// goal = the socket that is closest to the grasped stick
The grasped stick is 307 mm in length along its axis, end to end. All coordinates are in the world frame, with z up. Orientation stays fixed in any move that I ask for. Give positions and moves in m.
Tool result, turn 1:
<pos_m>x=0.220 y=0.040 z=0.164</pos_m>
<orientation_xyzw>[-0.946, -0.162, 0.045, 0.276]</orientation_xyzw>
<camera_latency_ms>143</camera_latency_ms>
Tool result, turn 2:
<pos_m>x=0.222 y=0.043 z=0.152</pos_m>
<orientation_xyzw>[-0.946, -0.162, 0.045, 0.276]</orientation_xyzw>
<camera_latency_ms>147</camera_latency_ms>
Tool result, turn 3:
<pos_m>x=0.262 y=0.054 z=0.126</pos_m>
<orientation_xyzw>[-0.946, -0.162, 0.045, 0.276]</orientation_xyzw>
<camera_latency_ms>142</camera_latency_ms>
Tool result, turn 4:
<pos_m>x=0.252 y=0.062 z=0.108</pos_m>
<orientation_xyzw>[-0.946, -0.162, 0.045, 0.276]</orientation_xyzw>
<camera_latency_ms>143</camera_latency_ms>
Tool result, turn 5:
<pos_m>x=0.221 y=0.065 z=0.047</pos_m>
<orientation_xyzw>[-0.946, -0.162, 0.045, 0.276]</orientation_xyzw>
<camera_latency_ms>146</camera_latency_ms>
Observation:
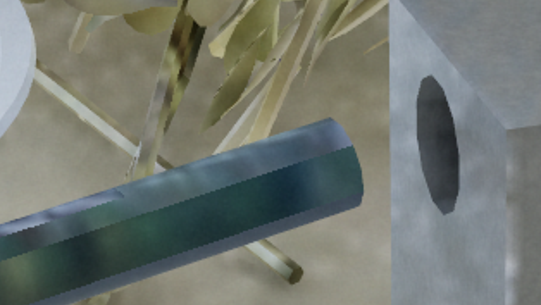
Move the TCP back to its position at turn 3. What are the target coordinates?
x=0.262 y=0.054 z=0.126
